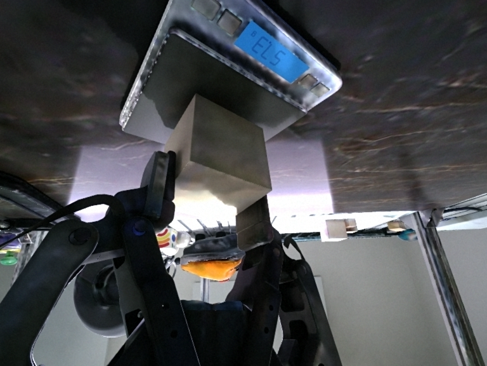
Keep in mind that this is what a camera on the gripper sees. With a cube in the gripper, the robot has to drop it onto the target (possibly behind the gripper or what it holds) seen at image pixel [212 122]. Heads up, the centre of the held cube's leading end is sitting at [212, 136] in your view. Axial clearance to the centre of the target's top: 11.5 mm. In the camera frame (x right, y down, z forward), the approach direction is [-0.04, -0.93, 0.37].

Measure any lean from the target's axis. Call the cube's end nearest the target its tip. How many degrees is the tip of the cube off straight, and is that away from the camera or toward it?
12°, away from the camera
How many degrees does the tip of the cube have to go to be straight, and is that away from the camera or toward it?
12°, toward the camera
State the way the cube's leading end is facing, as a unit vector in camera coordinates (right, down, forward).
[-0.06, -0.83, 0.55]
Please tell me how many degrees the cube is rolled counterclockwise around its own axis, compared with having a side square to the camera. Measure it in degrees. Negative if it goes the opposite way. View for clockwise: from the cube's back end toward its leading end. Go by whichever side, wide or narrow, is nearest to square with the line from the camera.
-28
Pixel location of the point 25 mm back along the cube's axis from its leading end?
[212, 164]
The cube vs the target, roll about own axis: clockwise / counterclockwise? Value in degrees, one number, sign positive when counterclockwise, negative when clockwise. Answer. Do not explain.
2
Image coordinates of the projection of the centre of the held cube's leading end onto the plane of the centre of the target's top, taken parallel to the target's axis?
[212, 122]
